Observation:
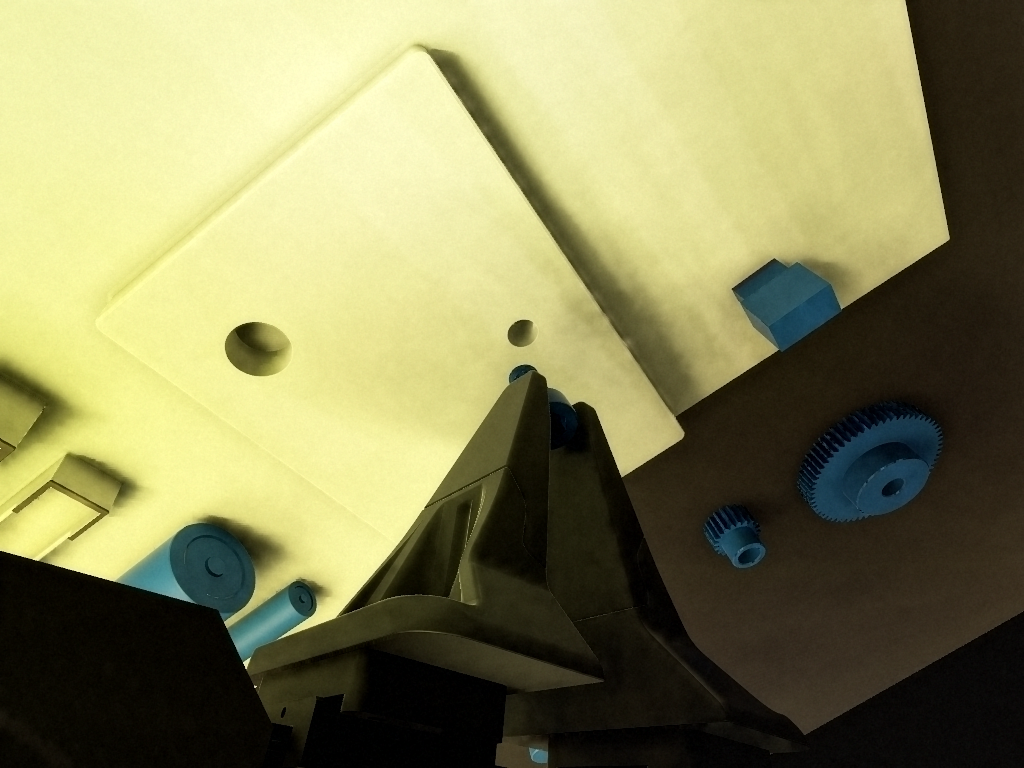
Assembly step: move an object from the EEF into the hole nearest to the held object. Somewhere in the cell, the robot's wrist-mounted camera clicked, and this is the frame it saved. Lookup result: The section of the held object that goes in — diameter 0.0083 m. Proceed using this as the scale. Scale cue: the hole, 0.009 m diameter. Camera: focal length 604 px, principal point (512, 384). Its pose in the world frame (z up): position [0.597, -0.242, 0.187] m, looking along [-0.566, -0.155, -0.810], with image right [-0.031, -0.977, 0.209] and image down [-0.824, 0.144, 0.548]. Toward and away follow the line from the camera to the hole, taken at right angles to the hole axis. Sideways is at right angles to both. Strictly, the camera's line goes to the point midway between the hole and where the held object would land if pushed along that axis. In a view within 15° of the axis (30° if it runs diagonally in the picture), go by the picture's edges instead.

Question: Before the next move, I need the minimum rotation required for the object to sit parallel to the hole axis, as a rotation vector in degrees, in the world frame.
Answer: [-1, -9, 0]
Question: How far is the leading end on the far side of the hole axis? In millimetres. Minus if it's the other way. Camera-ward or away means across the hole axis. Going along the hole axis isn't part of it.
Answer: +2
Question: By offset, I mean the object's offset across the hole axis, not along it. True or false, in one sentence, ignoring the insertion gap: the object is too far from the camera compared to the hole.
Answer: True, it is too far from the camera.
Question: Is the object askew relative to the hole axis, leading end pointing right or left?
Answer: Left
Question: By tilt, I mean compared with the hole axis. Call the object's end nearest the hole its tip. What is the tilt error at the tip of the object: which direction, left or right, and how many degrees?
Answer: Left, 4°
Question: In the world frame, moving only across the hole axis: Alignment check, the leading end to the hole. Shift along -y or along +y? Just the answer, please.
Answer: -y
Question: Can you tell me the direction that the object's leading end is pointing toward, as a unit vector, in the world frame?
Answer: [-0.15, 0.02, -0.99]
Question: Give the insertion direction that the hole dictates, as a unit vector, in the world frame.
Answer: [0.00, 0.00, -1.00]
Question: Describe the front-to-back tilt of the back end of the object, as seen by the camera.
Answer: Leaning toward the camera
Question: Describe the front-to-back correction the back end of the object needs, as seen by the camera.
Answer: Leaning away from the camera
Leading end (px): (523, 377)
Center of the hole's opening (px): (522, 333)
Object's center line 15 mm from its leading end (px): (537, 401)
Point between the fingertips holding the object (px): (543, 394)
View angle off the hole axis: 32 degrees
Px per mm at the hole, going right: 3.4
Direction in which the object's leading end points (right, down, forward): [-0.22, -0.41, 0.88]
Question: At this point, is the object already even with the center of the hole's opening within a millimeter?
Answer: No
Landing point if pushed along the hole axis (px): (509, 345)
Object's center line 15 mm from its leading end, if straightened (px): (536, 409)
